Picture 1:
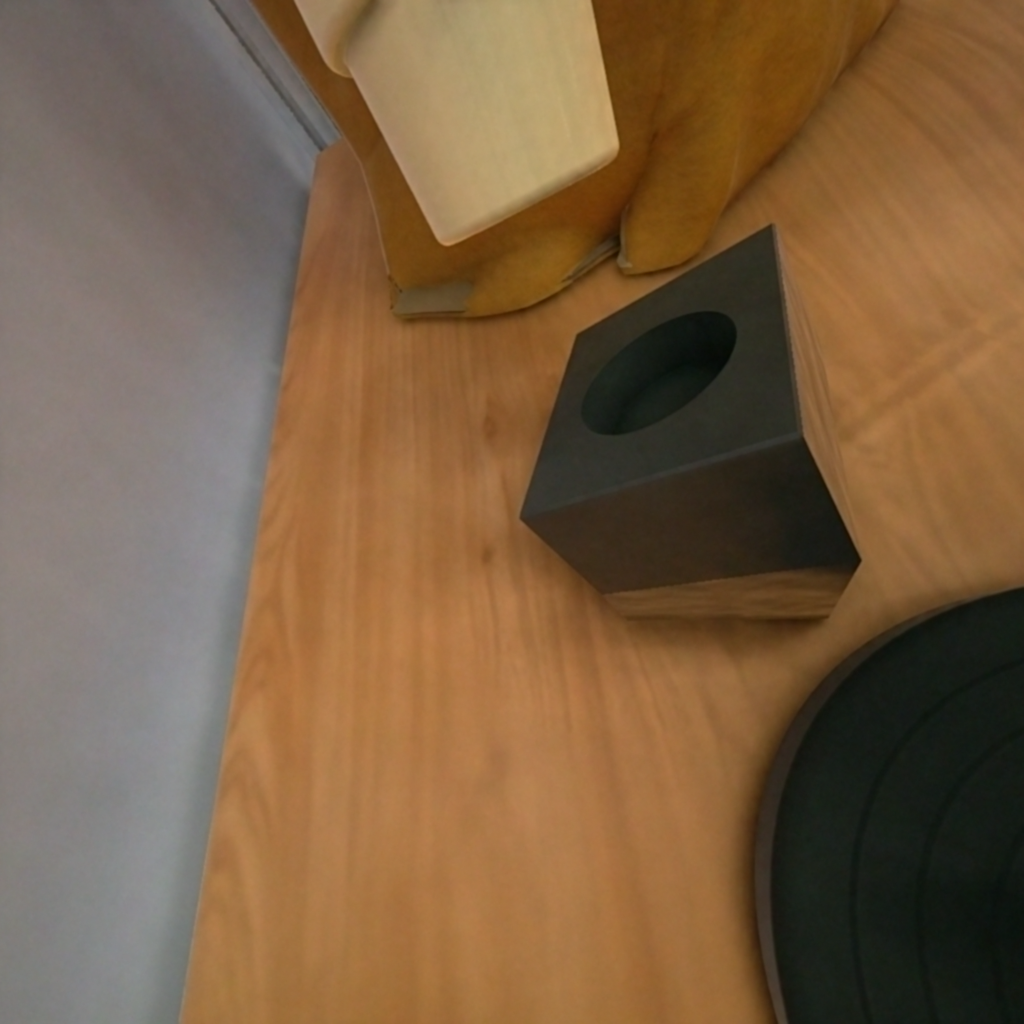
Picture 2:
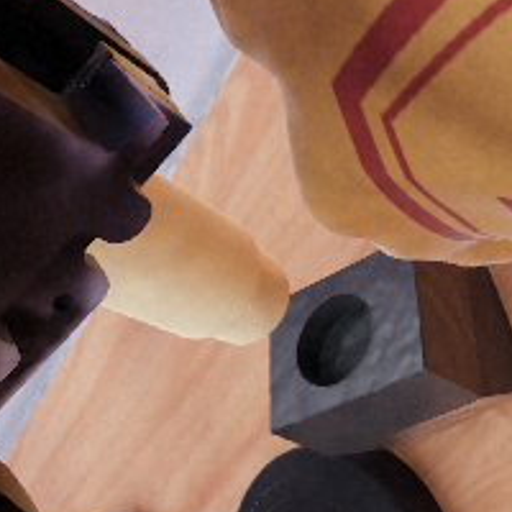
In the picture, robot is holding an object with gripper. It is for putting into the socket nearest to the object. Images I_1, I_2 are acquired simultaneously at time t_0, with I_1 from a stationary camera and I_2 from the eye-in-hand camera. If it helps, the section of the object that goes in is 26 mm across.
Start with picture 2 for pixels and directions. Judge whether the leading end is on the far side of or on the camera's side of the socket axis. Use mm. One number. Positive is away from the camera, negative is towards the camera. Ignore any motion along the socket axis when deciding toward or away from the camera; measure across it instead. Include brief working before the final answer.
Picture 2: leading end at (249, 298), socket at (333, 339)
Picture 1: leading end at (527, 204), socket at (650, 371)
Let g be the gap along the axis, d the offset away from picture 2's camera, and s the offset downward in picture 2
s ≈ 0.7 mm
In picture 2 it looks 24.5 mm out along the axis: 0.73 g + 0.69 d = 24.5
In picture 1 it looks 27.1 mm out along the axis: 0.87 g - 0.22 d - 0.44 s = 27.1
Solving: g = 31.9 mm, d = 1.7 mm
Answer: +1.7

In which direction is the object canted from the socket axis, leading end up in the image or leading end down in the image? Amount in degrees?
Up, 1°

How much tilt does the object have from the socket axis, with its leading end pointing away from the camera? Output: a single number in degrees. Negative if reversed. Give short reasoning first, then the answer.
Leading end at (249, 298)
30 mm back along its center line: (185, 267)
If it were straight, that would be at (165, 254)
The difference has a component of 20.0 px towards the camera
At about 2.31 px/mm, that's 20.0 / 2.31 = 8.7 mm
Its rear end leans asin(8.7 / 30) = 17° that way, so its leading end points away from the camera
Answer: +17
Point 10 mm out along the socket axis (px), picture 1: (620, 324)
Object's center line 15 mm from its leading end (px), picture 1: (476, 62)
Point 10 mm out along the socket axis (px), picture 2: (310, 327)
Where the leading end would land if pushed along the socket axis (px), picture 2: (328, 339)
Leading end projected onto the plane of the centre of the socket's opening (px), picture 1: (645, 381)

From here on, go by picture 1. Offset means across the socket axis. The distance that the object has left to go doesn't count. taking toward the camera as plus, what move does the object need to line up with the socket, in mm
-1.5 mm

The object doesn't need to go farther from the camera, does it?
Yes, it does.
